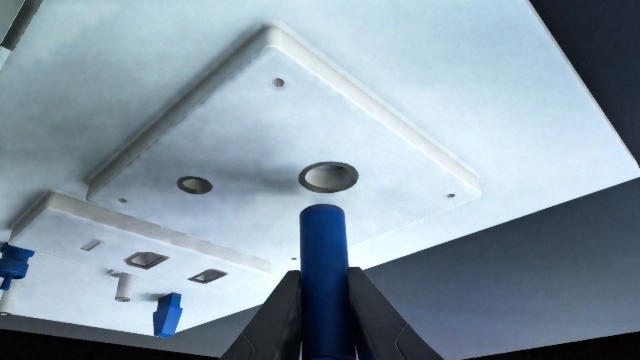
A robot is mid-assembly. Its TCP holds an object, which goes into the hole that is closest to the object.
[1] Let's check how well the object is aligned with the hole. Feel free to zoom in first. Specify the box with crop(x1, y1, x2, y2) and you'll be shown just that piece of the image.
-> crop(190, 80, 470, 360)
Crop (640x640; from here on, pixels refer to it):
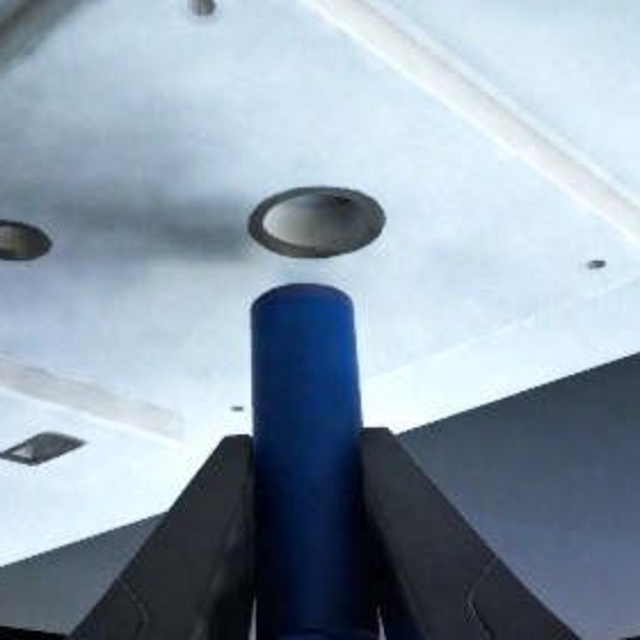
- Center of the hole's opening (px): [316, 224]
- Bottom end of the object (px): [301, 306]
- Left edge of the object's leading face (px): [249, 309]
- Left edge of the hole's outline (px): [262, 226]
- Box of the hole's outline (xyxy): [263, 194, 370, 250]
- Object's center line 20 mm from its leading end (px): [308, 429]
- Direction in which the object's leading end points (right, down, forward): [-0.04, -0.84, 0.53]
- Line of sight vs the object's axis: 62 degrees
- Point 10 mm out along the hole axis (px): [319, 279]
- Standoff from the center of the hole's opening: 13.0 mm
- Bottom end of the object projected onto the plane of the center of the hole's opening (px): [299, 234]
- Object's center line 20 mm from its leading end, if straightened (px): [305, 430]
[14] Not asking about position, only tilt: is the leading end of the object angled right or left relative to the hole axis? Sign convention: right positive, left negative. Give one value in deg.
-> -1
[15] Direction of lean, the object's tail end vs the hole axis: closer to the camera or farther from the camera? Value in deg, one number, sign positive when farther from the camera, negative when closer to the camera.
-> -1
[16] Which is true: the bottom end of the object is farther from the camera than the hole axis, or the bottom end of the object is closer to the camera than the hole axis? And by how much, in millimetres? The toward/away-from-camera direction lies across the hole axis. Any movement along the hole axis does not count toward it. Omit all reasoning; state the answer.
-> 3.1 mm farther
